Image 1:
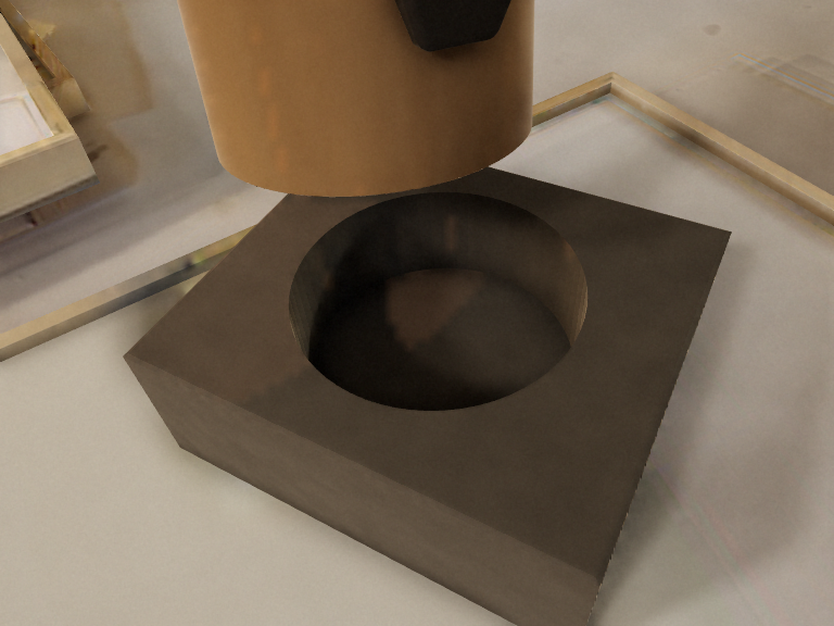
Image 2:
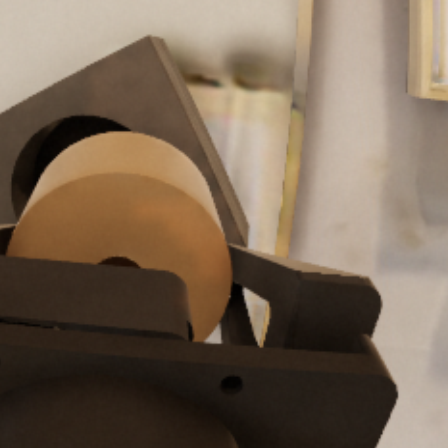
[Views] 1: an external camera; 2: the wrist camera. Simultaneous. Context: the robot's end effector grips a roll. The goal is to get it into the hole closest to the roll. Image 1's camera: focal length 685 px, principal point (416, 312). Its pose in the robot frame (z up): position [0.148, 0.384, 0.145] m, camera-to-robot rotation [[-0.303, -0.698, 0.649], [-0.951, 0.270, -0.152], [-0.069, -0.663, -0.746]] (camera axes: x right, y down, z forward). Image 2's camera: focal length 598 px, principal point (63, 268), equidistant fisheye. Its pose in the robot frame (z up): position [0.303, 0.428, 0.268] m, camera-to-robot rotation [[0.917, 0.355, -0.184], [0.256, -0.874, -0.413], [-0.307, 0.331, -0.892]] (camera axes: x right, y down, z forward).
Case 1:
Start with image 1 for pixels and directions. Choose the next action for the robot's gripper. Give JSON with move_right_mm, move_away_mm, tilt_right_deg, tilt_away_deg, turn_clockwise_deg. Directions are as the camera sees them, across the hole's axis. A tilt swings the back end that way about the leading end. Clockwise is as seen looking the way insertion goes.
{"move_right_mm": 10.1, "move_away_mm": -19.9, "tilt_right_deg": 0, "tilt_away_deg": -13, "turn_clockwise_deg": 0}
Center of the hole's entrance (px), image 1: (436, 285)
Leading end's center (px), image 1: (375, 130)
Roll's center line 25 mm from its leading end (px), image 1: (360, 9)
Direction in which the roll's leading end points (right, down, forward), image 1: [0.08, 0.81, 0.58]
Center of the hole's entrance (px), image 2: (86, 196)
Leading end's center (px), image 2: (122, 221)
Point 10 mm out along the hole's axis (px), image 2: (79, 202)
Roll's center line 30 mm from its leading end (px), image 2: (119, 257)
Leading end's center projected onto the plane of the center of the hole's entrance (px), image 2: (138, 202)
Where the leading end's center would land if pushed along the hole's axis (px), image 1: (388, 233)

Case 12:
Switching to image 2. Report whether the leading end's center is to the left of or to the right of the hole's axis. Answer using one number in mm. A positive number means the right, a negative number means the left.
22

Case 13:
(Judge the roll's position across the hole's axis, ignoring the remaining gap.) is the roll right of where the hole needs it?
yes
